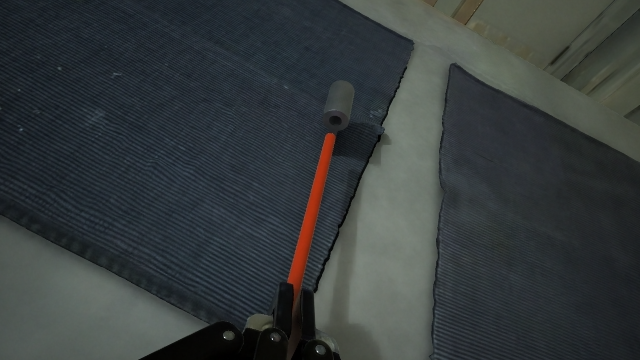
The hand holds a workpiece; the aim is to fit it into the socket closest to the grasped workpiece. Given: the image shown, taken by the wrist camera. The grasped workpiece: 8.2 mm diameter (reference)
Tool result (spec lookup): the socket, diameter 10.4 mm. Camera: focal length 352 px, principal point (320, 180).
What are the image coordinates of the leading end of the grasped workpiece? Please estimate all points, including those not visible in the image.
(330, 136)

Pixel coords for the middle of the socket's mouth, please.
(335, 120)

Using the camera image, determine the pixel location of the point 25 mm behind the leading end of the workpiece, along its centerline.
(325, 159)

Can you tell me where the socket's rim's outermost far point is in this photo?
(334, 125)

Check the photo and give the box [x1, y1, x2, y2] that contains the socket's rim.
[328, 115, 341, 125]

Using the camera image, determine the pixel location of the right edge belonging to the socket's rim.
(341, 122)

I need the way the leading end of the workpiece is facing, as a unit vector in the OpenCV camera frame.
[0.18, -0.74, 0.65]

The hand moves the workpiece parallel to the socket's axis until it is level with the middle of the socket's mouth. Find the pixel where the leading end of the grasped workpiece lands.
(333, 125)

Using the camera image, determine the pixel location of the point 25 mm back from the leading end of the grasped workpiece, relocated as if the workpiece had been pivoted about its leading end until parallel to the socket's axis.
(325, 159)

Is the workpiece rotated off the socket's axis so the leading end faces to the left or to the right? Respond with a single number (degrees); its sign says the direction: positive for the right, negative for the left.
+1

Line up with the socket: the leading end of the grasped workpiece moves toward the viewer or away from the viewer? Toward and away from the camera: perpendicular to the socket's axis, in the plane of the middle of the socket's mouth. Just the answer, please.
Toward

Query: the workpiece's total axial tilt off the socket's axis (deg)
2
